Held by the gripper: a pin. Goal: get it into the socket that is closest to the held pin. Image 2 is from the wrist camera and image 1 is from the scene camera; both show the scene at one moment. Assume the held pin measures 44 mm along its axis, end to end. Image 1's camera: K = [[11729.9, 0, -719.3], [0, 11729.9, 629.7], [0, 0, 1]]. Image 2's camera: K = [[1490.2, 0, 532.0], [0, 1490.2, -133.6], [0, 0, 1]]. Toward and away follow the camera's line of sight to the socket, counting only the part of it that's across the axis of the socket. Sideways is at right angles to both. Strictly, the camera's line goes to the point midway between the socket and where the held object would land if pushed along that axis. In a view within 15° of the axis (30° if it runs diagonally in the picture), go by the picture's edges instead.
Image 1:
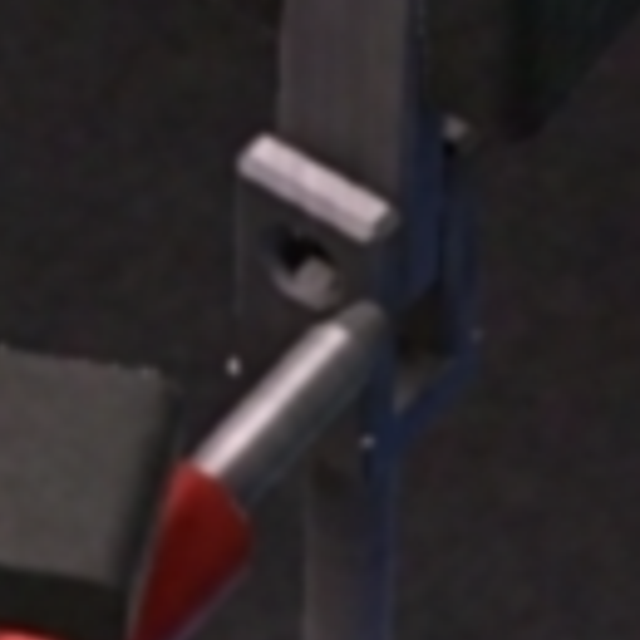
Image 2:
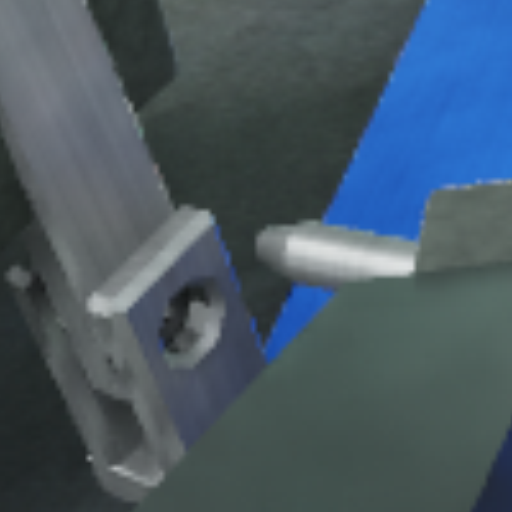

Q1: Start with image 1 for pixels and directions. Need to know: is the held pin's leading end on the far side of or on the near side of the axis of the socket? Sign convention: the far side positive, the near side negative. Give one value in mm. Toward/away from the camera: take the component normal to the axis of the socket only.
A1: -5.2
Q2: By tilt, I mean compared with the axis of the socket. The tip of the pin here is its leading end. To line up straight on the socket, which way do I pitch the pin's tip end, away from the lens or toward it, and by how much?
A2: Toward the lens, 4°
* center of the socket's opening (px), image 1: (301, 264)
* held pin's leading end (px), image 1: (375, 316)
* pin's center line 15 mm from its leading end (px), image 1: (247, 451)
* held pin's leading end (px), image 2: (263, 244)
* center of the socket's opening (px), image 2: (192, 321)
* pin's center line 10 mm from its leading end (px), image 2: (361, 264)
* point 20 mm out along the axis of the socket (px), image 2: (392, 391)
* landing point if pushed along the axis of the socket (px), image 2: (245, 238)
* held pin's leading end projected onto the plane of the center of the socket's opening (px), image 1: (393, 298)
